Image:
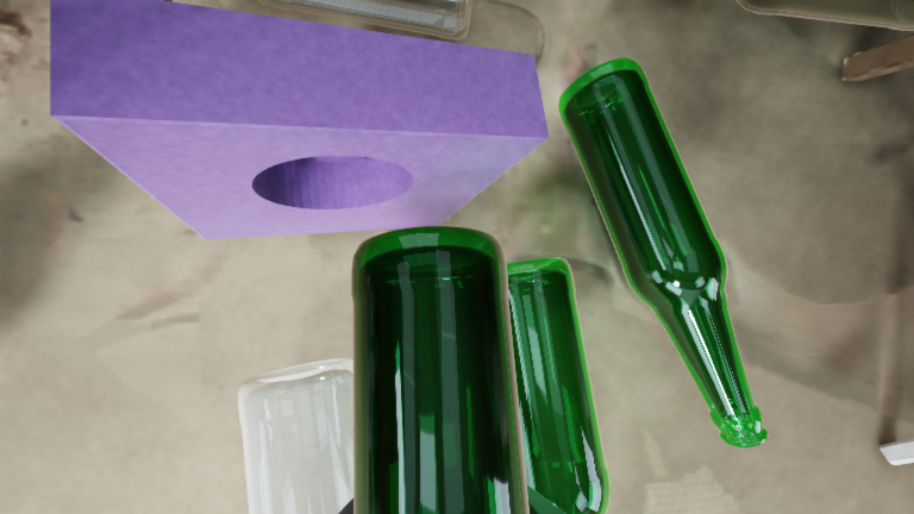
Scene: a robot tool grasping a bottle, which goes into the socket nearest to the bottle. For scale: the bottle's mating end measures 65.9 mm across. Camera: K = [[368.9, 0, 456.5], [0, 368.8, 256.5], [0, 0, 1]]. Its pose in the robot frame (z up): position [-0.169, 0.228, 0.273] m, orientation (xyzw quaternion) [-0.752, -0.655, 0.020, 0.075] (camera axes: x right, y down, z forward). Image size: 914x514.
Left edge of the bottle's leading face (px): [360, 246]
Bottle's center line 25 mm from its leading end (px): [431, 301]
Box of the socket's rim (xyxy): [252, 155, 413, 209]
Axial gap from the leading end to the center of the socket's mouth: 32 mm
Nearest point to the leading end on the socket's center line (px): [345, 256]
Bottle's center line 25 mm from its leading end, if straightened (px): [436, 301]
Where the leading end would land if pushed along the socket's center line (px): [419, 175]
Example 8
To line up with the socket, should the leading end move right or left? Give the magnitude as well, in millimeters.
37 mm left
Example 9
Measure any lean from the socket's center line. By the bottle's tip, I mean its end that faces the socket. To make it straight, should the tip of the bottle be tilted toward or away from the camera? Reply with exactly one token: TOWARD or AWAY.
TOWARD
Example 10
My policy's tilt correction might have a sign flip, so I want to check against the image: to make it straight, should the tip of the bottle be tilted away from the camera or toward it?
The tip should be tilted toward the camera.
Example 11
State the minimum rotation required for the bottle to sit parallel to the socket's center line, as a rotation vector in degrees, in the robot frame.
[0, 6, 5]
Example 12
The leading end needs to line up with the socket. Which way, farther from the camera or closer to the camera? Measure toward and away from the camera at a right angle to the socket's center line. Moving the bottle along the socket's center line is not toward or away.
Farther
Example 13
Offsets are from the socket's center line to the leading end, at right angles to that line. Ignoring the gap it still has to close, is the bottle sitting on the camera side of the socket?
Yes
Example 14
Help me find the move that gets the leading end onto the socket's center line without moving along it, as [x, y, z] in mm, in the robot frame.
[0.0, -37.2, -3.2]
